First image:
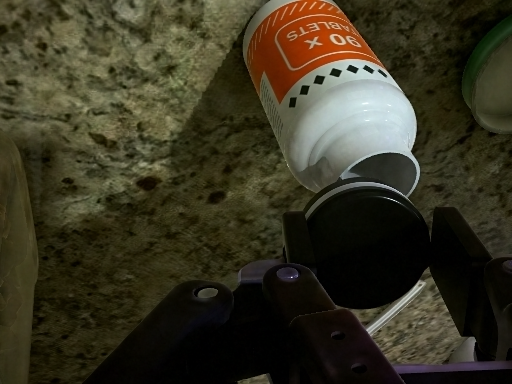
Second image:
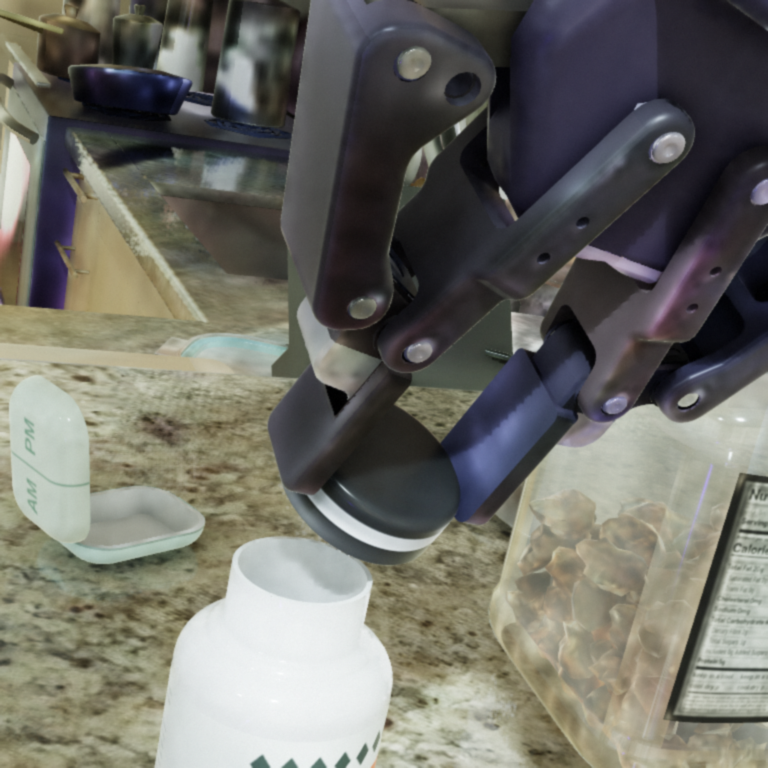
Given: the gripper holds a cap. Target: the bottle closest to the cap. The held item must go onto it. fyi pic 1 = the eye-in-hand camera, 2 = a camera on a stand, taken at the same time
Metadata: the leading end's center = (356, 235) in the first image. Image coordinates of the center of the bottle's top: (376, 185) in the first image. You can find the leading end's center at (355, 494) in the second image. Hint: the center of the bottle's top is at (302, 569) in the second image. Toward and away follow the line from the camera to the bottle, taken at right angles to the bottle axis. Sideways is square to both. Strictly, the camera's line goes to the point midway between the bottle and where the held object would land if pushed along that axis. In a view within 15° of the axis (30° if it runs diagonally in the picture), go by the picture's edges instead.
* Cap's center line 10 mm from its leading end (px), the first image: (363, 248)
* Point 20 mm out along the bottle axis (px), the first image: (400, 227)
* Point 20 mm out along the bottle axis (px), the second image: (318, 488)
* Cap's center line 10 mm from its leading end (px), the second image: (378, 466)
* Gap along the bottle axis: 15.8 mm
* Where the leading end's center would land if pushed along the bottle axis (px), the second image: (343, 556)
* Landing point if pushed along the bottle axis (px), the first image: (340, 201)
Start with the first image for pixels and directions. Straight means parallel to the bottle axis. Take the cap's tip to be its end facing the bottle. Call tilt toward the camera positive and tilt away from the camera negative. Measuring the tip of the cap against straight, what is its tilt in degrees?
-27°
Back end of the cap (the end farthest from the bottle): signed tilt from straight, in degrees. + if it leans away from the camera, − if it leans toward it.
-27°
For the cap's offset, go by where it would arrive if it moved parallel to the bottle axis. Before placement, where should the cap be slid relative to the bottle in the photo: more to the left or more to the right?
It should be slid more to the right.
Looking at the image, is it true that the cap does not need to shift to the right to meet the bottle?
No
